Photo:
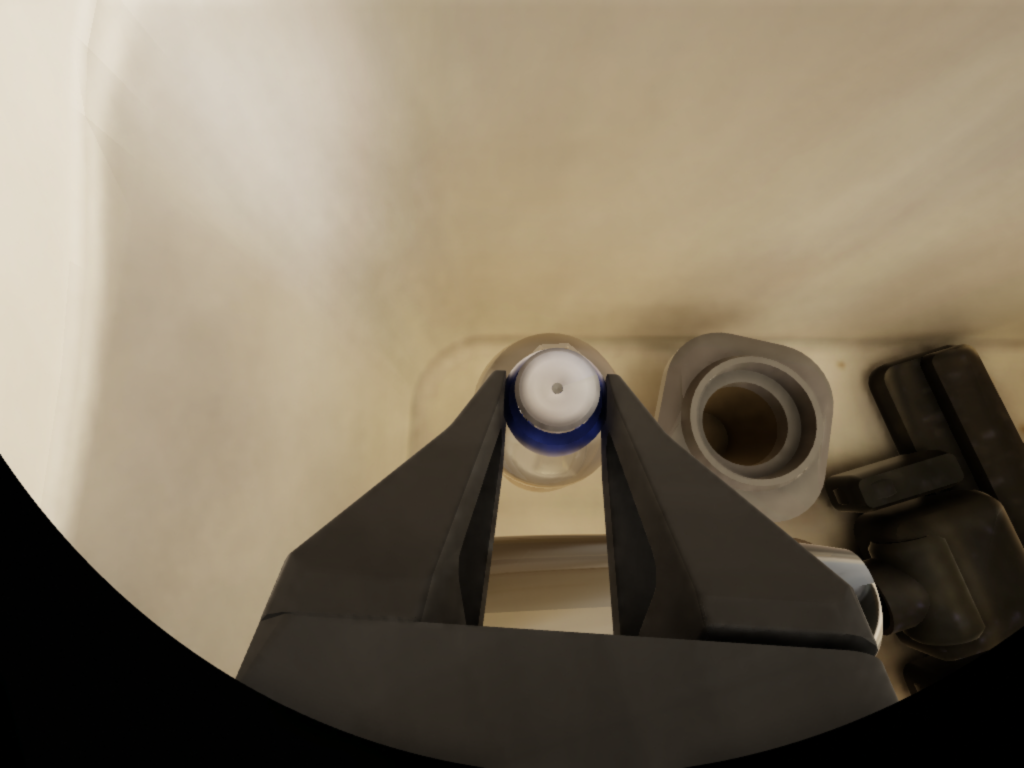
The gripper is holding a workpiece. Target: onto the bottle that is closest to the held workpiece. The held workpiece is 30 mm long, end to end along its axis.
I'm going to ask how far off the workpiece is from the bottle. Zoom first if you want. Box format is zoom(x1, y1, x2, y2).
zoom(470, 290, 720, 540)
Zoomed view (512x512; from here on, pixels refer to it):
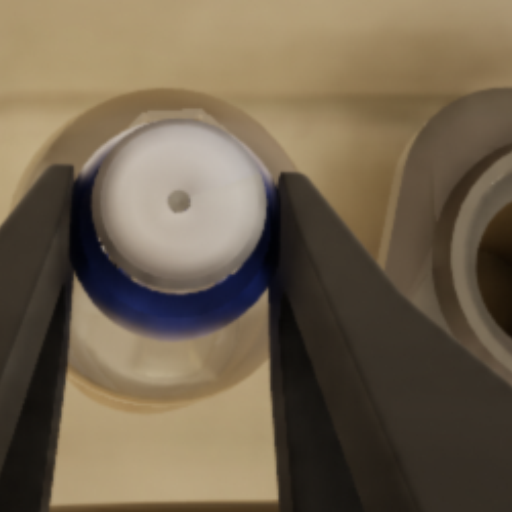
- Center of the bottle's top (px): (177, 178)
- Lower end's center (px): (171, 241)
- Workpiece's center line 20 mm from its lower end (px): (176, 216)
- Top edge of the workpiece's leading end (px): (169, 143)
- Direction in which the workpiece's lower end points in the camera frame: [0.05, 0.18, 0.98]
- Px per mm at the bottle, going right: 7.3
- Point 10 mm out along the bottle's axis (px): (181, 161)
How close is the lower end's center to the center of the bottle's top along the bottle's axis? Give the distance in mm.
Unclear when looking along the axis: roughly 0 to 14 mm. A side view would settle it.
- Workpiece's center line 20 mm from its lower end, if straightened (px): (180, 211)
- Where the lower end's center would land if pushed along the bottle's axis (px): (169, 246)
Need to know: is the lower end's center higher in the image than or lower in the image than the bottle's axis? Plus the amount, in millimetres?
9.4 mm lower
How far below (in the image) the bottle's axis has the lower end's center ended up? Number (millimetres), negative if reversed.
9.4
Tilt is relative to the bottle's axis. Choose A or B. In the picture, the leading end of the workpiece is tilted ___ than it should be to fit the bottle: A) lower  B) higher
B
